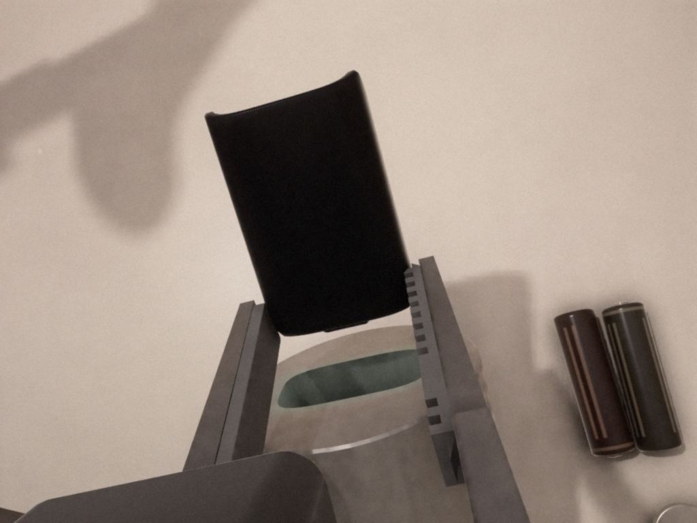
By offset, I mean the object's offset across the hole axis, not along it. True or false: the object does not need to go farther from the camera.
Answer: False
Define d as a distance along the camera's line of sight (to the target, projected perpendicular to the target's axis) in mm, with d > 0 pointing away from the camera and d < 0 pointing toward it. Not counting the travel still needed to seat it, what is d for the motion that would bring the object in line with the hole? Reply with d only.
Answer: 2.6
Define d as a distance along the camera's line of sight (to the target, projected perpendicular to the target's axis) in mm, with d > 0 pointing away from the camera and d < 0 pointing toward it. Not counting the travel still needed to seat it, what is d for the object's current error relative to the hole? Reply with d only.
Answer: -2.6
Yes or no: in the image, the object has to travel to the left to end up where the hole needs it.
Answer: Yes
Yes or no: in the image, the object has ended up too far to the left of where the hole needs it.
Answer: No
